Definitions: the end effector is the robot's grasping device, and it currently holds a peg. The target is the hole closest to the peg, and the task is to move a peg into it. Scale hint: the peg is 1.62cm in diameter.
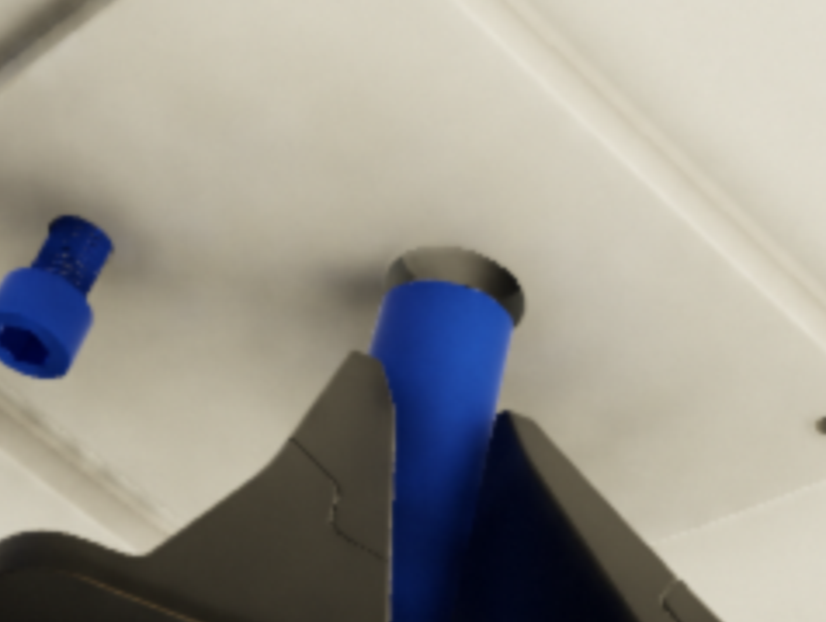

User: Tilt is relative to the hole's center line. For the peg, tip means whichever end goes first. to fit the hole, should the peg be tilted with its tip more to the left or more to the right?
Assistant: right
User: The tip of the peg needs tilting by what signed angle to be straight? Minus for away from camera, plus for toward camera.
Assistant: -8°
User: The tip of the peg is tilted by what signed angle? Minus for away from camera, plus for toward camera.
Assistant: +8°
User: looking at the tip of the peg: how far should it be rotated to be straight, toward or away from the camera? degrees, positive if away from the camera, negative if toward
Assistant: +8°
